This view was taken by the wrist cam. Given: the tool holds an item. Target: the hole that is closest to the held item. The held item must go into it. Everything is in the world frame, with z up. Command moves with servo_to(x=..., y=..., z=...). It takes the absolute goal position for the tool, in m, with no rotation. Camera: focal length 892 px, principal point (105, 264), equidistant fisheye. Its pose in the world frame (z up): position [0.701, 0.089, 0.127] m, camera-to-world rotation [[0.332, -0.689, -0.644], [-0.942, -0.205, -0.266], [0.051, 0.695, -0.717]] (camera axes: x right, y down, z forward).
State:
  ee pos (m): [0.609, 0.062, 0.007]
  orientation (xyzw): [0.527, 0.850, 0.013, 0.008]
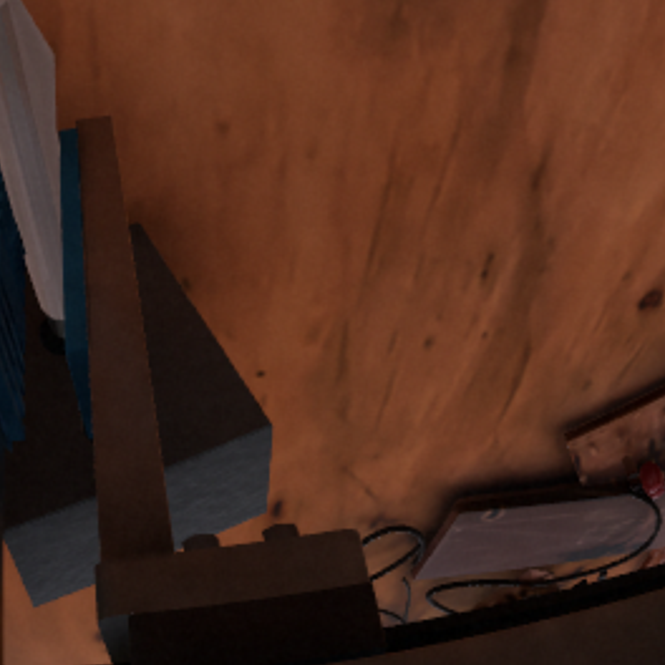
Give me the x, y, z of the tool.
[0.609, 0.062, 0.007]

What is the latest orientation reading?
[0.527, 0.850, 0.013, 0.008]
